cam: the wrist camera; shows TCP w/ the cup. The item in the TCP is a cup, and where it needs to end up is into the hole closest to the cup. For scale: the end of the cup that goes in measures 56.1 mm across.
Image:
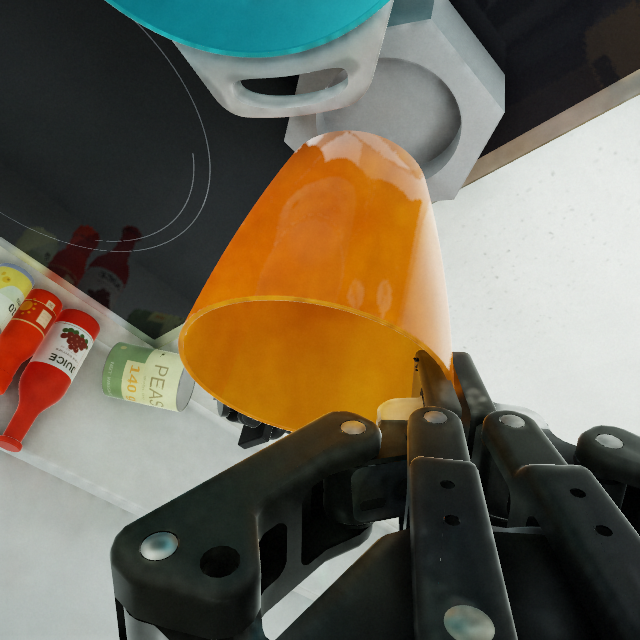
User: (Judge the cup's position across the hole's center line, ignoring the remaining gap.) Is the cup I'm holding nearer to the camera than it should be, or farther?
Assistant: It's farther than it should be.
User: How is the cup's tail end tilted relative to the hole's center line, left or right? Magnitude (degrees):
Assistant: right, 1 degree
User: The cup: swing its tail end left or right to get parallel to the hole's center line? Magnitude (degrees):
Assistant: left, 1 degree
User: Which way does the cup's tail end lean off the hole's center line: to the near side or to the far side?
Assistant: far side
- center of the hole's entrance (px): (386, 128)
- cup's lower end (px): (355, 188)
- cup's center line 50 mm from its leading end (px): (329, 299)
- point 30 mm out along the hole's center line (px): (376, 175)
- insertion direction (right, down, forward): [0.20, -0.77, 0.61]
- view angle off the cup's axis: 44 degrees
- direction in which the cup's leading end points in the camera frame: [0.19, -0.81, 0.55]
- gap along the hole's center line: 38 mm
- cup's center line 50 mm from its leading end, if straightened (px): (328, 291)
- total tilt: 5 degrees
